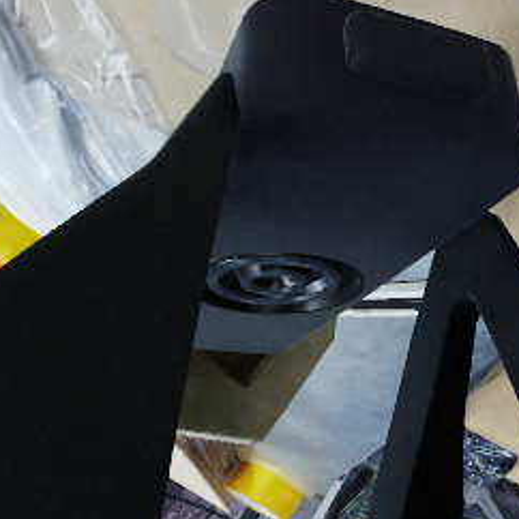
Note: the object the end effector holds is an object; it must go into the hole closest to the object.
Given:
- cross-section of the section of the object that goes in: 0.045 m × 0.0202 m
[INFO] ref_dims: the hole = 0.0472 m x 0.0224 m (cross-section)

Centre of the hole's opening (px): (210, 316)
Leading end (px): (209, 318)
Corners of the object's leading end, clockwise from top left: (150, 280), (269, 293), (269, 355), (146, 344)
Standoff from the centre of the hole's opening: 7.1 mm
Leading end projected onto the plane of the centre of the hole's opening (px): (204, 323)
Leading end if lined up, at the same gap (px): (215, 310)

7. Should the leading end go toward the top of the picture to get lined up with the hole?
Yes

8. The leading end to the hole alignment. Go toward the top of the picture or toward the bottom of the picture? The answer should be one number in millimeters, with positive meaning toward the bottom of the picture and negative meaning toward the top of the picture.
-2.7

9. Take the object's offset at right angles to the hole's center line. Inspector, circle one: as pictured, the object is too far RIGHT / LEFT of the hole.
Left

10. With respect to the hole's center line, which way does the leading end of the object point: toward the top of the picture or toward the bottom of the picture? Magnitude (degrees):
Down, 1°

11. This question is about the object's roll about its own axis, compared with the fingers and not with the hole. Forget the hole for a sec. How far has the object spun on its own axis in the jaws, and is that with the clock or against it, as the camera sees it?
14 degrees against the clock

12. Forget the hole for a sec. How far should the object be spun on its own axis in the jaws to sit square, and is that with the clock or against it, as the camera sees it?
14 degrees with the clock

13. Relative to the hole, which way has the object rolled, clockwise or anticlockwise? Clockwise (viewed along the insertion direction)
Anticlockwise

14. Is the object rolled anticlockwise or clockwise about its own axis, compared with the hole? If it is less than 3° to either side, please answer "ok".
Anticlockwise
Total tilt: 1°
